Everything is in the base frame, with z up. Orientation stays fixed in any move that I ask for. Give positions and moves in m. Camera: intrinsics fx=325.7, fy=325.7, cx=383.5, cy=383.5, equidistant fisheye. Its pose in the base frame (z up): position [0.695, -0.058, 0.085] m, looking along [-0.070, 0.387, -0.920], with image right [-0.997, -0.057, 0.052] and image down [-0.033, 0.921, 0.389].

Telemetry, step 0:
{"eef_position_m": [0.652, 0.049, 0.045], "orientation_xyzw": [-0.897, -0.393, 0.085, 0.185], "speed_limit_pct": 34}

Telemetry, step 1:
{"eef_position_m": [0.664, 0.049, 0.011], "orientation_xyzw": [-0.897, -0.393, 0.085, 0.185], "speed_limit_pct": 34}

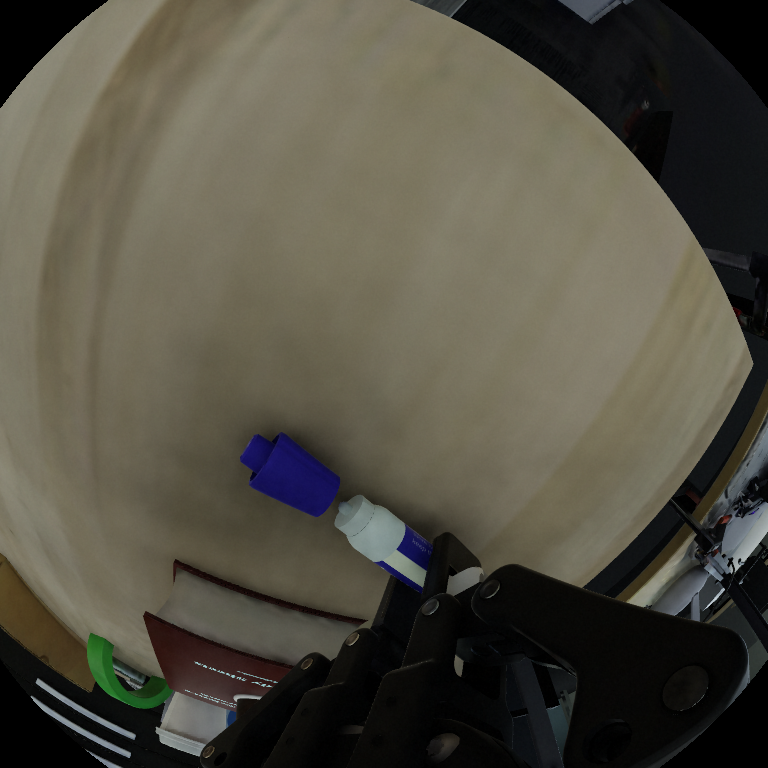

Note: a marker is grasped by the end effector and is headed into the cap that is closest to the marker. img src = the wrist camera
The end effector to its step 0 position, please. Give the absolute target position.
[0.652, 0.049, 0.045]
